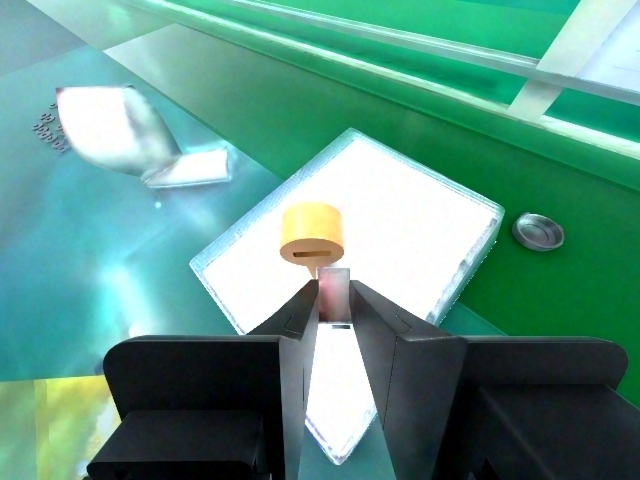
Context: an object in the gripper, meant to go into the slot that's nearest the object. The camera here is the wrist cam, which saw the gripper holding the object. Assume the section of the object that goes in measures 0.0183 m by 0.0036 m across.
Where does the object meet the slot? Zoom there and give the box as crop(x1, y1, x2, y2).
crop(250, 210, 400, 360)
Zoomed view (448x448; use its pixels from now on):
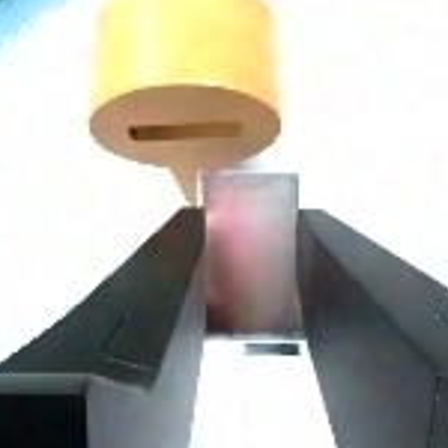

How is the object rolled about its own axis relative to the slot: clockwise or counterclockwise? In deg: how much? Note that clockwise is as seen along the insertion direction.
5° clockwise

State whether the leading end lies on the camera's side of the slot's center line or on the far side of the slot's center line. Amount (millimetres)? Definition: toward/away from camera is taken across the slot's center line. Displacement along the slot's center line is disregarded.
3 mm to the far side

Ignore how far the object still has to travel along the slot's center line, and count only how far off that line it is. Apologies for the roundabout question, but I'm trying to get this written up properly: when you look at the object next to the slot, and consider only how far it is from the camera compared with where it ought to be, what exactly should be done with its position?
Move it closer to the camera

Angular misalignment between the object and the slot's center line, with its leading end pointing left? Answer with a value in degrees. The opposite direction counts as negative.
-1

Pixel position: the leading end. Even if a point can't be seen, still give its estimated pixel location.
(247, 173)

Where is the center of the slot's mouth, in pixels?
(185, 131)

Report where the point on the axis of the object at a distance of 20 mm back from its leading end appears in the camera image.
(250, 287)

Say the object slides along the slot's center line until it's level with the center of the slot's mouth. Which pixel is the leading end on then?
(245, 137)

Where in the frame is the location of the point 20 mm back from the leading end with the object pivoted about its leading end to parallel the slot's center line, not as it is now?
(252, 285)

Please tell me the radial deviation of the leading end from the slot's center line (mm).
12
